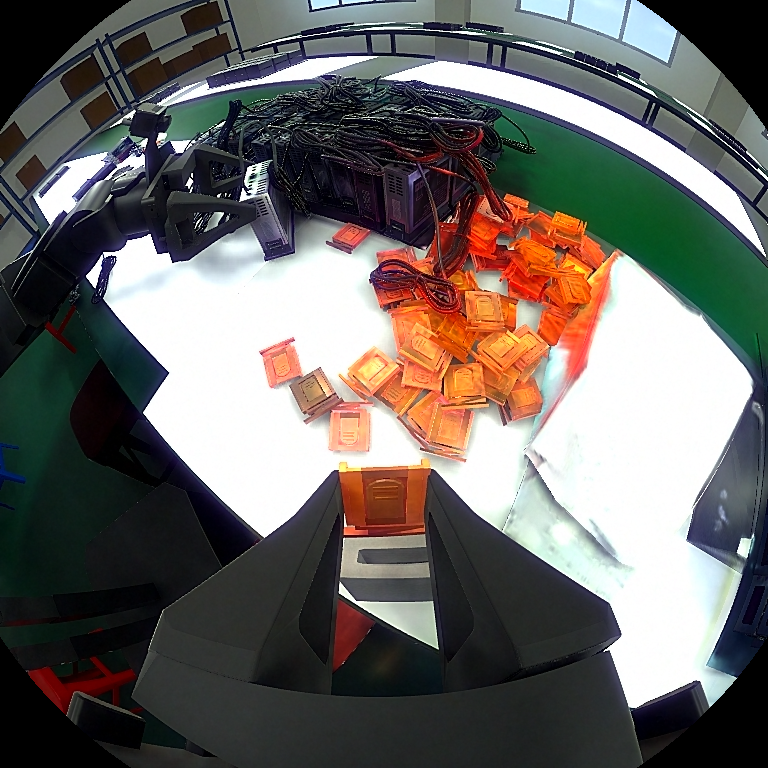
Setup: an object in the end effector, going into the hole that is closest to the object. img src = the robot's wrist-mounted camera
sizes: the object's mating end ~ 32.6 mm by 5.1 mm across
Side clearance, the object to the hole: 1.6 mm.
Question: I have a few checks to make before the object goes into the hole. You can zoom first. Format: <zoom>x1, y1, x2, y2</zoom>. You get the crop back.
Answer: <zoom>330, 440, 510, 620</zoom>
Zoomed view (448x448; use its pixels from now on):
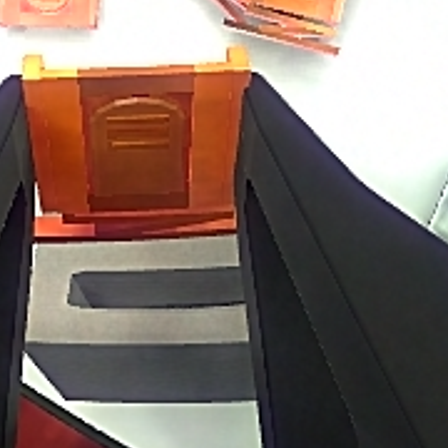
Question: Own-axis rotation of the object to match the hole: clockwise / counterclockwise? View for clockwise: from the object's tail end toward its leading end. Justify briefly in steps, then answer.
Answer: Across its leading end, its midline runs from [34, 233] to [242, 224]
Matched to the hole, that would run from [36, 221] to [243, 236]
So it's rolled about 8° counterclockwise
Answer: Clockwise
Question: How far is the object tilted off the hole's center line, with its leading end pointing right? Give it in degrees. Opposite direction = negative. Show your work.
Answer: Leading end at [138, 230]
30 mm back along its center line: [136, 97]
If it were straight, that would be at [92, 111]
The difference has a component of 46.7 px right
At about 7.68 px/mm, that's 46.7 / 7.68 = 6.1 mm
Its tail end leans asin(6.1 / 30) = 12° that way, so its leading end points left
Answer: -12
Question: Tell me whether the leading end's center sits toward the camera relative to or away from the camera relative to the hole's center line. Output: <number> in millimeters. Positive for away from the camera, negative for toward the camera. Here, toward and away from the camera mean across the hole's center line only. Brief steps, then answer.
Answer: Leading end at [138, 230], hole at [165, 288]
Gap along the axis ≈ 23.5 mm
Pushed straight in, it lands at [165, 296]
Its miss has a component of 7.1 px toward the camera
Scale that way ≈ 4.69 px/mm
Offset = 7.1 / 4.69 = 1.5 mm
Answer: -1.5
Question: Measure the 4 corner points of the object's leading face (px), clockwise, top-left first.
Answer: [34, 223], [240, 214], [244, 234], [33, 243]
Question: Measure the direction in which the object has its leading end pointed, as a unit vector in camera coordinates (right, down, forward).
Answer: [0.01, 0.89, 0.46]
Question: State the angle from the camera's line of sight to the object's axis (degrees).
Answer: 36°
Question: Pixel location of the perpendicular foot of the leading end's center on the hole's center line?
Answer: [138, 222]
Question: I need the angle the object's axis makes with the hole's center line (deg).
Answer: 12°
